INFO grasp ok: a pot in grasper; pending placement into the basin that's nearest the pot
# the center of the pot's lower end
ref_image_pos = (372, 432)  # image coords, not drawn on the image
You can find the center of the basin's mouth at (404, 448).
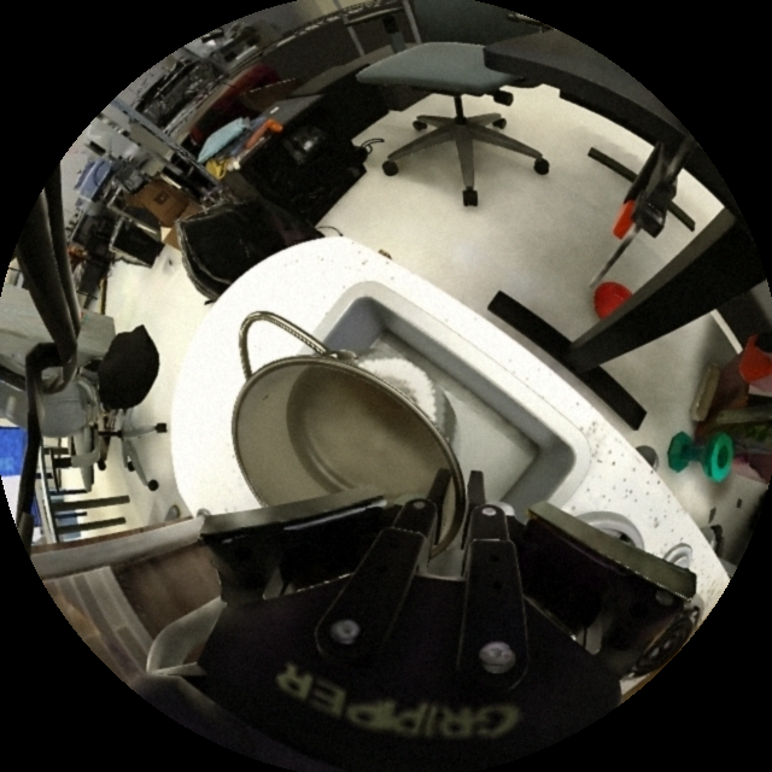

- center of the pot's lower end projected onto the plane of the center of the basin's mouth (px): (384, 430)
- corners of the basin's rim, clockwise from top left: (361, 289), (582, 456), (445, 599), (261, 429)
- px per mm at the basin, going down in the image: 1.3
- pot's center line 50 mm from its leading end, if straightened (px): (339, 437)

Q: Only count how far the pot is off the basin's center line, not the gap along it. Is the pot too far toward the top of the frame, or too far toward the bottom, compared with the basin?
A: Too far toward the top

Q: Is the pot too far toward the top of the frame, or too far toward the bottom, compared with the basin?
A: Too far toward the top

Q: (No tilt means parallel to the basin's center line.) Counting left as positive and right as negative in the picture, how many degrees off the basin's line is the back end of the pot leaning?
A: 4°

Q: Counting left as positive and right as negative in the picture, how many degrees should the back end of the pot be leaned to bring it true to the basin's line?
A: -4°
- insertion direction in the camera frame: [0.28, 0.11, 0.95]
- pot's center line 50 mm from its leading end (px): (336, 475)
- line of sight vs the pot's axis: 36°
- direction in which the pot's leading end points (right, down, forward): [0.32, -0.31, 0.90]

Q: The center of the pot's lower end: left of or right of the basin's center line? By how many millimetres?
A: left, 15 mm

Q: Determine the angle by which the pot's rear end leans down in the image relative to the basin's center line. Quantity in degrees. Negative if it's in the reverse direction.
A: 24

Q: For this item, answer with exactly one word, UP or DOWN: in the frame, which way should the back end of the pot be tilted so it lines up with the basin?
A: UP
